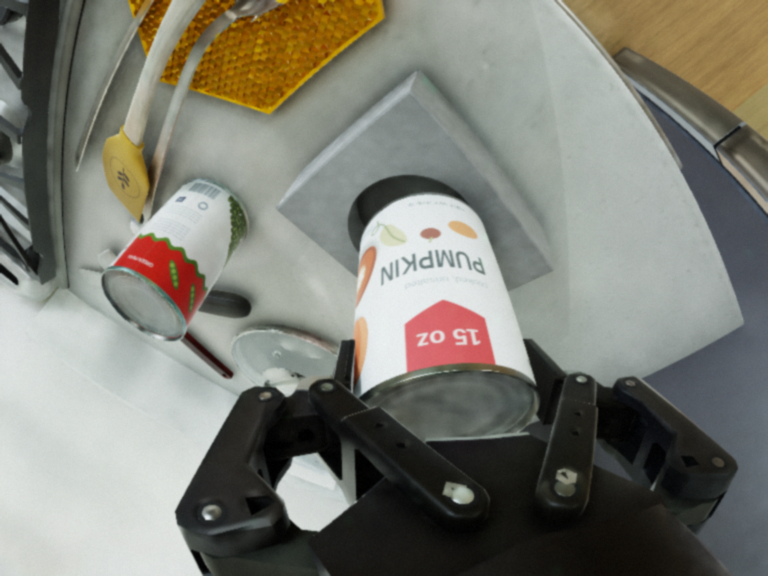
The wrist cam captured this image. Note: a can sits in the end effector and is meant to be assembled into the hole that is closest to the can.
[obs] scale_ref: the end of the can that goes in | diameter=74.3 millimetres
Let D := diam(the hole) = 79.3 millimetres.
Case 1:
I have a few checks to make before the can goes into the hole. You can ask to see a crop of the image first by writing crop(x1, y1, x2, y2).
crop(300, 90, 670, 460)
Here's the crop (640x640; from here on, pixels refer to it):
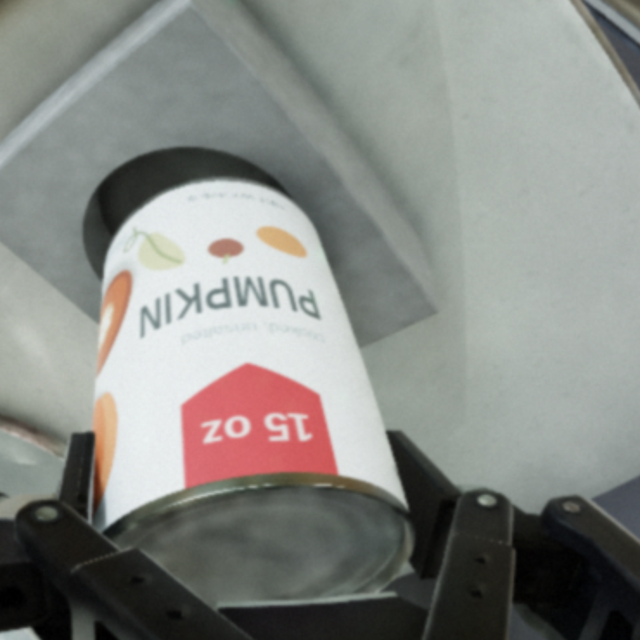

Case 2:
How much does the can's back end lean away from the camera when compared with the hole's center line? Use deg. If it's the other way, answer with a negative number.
-4

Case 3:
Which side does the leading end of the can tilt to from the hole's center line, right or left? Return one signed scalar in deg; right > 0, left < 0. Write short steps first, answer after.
Leading end at (213, 271)
50 mm back along its center line: (228, 378)
If it were straight, that would be at (197, 383)
The difference has a component of 30.1 px right
At about 3.55 px/mm, that's 30.1 / 3.55 = 8.5 mm
Its back end leans asin(8.5 / 50) = 10° that way, so its leading end points left
So: -10

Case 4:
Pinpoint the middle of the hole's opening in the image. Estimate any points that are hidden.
(192, 245)

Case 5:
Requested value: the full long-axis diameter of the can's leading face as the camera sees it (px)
218

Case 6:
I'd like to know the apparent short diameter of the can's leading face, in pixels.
173

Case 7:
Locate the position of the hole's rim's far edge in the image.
(180, 326)

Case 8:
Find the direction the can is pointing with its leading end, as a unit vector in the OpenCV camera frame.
[-0.01, -0.68, 0.74]

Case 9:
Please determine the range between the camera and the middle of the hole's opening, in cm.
23.0 cm

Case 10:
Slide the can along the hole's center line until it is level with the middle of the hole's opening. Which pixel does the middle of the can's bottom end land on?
(216, 252)
